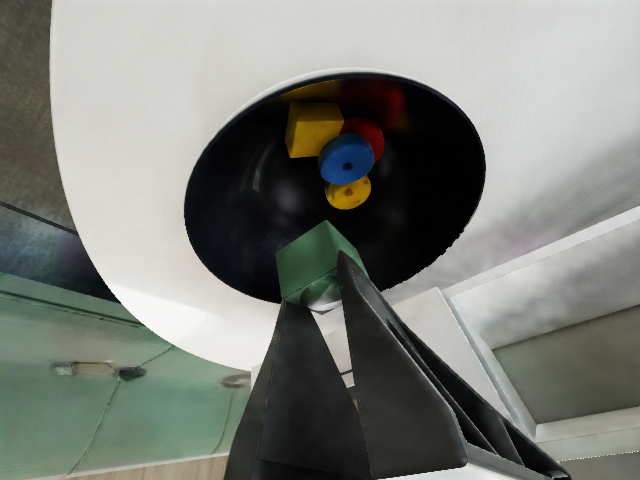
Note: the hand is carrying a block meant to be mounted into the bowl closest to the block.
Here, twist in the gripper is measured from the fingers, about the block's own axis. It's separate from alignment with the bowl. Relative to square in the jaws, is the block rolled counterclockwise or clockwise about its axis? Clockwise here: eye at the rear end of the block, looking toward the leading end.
clockwise
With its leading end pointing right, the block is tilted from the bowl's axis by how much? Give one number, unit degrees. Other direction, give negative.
-5
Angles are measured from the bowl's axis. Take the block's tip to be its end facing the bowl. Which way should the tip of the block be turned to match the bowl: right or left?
Right
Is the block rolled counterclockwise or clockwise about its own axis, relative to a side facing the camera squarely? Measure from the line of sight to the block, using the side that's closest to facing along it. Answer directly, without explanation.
counterclockwise
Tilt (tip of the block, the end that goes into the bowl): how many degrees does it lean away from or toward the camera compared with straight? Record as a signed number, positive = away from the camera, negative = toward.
-2°
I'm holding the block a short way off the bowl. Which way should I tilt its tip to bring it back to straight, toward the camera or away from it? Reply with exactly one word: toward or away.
away
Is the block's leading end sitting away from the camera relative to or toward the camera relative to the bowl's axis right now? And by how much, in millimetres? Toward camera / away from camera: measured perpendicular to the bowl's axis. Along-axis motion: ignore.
away, 1.3 mm
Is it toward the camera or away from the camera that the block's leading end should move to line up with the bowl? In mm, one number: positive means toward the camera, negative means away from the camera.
1.3
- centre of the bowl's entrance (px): [340, 239]
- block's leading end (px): [317, 250]
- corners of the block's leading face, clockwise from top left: [274, 252], [326, 218], [356, 248], [311, 275]
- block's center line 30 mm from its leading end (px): [330, 293]
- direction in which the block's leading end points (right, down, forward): [-0.23, -0.73, 0.64]
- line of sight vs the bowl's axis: 49°
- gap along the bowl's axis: 3.8 mm
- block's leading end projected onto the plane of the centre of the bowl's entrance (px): [316, 245]
